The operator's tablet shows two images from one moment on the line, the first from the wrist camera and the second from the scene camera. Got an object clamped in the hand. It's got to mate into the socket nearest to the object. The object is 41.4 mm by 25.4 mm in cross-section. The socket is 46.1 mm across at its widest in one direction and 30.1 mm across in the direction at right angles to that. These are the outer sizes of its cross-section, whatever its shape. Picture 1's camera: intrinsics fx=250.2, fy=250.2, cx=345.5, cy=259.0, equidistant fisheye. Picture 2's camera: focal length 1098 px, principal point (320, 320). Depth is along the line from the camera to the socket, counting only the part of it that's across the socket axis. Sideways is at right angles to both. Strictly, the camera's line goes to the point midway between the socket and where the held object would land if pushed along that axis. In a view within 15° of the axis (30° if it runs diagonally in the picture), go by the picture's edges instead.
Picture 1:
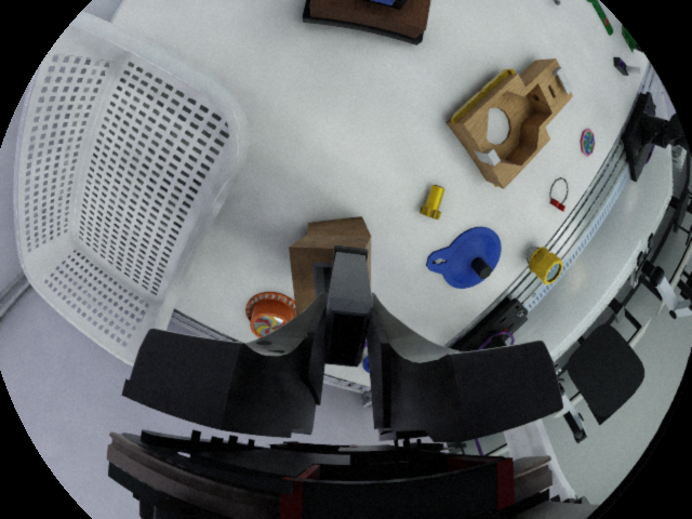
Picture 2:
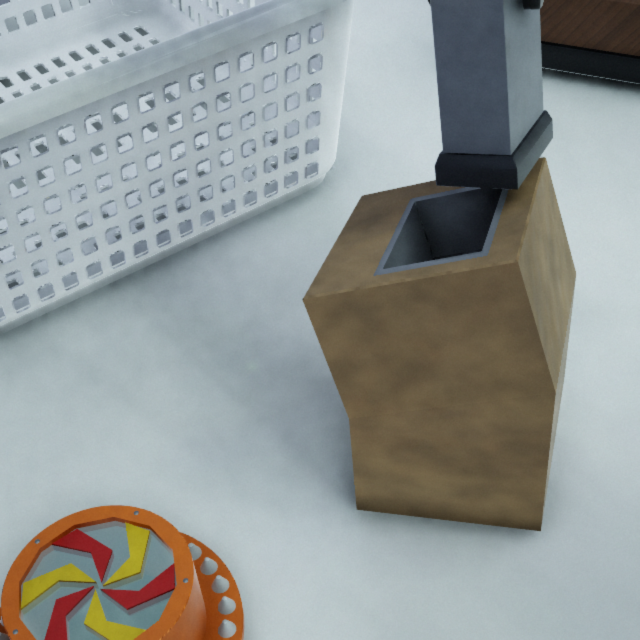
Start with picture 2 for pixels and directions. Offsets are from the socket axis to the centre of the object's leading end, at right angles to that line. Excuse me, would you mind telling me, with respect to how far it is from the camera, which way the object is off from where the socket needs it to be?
Too far from the camera
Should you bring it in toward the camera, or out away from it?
In toward the camera
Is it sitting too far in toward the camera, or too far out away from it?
Too far out away from it
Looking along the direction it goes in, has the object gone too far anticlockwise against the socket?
No
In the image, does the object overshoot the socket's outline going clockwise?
Yes.
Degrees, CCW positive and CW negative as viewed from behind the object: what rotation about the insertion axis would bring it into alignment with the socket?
8°
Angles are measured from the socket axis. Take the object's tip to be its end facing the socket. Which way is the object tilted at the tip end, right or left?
Left
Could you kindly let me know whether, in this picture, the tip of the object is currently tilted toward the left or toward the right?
The tip is tilted toward the left.
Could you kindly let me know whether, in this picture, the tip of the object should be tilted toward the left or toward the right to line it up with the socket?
The tip should be tilted toward the right.
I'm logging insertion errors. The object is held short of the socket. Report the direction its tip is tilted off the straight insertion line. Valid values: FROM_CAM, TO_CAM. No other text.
FROM_CAM
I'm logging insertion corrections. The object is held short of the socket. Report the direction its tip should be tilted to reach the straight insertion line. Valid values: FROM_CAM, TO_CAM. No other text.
TO_CAM
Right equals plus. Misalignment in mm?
20.2 mm
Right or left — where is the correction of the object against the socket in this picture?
Left
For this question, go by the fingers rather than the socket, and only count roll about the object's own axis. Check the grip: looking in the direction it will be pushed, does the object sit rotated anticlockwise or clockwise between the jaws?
It sits rotated clockwise between the jaws.
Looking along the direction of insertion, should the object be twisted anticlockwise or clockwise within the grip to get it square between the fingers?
anticlockwise
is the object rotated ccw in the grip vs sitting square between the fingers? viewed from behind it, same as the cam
no
